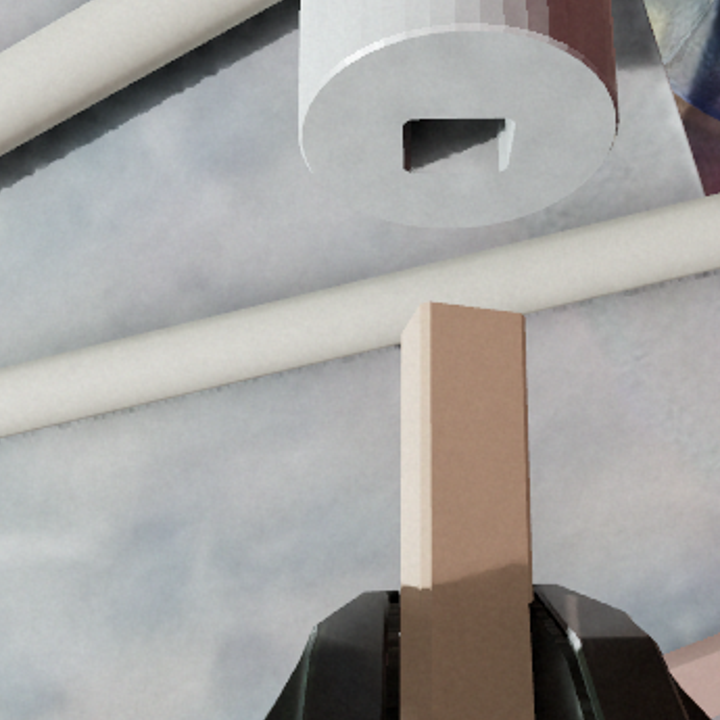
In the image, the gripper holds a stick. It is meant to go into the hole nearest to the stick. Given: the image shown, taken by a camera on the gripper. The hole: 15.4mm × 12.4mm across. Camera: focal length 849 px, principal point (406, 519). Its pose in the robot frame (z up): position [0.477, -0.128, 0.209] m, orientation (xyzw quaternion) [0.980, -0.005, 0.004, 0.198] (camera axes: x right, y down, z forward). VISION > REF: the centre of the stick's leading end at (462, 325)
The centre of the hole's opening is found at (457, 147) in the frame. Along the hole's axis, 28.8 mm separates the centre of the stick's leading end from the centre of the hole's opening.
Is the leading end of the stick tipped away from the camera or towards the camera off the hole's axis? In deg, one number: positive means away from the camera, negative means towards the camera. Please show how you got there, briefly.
If it were straight, the stick would be seen about 66° from end-on
It's seen about 65° from end-on
Its back end leans 66 - 65 = 1° towards the camera, so its leading end points away from the camera
=> 1
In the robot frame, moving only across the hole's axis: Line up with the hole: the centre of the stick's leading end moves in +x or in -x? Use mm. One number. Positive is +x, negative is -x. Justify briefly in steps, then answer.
Move right ≈ 0.0 mm, along [1.00, 0.04, 0.06]
Move away from the camera ≈ 4.1 mm, along [0.08, -0.55, -0.83]
x: 0.0 × 1.0 + 4.1 × 0.08 = 0.3 mm
=> 0.3
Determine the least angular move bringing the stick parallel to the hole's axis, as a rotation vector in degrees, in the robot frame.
[1, 0, 1]
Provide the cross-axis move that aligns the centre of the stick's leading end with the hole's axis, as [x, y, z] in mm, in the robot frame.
[0.3, -2.3, -3.4]
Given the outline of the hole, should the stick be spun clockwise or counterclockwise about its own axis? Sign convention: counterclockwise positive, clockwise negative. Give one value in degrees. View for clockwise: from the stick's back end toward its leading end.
16
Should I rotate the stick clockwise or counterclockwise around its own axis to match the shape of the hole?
counterclockwise
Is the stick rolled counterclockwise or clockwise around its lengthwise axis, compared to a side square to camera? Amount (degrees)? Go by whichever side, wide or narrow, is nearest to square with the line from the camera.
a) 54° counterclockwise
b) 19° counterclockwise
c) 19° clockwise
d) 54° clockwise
c
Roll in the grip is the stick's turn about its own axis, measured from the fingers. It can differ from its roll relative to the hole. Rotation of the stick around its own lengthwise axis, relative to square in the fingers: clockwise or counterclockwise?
clockwise
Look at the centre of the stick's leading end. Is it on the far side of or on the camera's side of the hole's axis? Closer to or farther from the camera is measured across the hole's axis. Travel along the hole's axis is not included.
camera's side
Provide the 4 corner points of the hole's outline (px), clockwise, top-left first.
(402, 119), (516, 117), (506, 172), (403, 173)
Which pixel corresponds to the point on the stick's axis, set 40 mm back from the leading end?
(465, 632)
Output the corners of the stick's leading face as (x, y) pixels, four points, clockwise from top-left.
(422, 300), (528, 314), (496, 348), (399, 336)
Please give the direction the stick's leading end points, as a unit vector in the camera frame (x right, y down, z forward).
[0.00, -0.98, 0.21]
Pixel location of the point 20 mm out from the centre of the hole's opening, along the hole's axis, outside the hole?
(460, 277)
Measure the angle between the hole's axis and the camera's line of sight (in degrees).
55°
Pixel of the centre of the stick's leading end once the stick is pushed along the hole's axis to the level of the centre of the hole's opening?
(457, 128)
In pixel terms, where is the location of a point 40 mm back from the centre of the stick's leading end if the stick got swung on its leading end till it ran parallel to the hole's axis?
(469, 633)
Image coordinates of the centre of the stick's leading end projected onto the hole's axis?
(462, 338)
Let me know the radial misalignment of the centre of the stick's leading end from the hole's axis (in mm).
4.1 mm
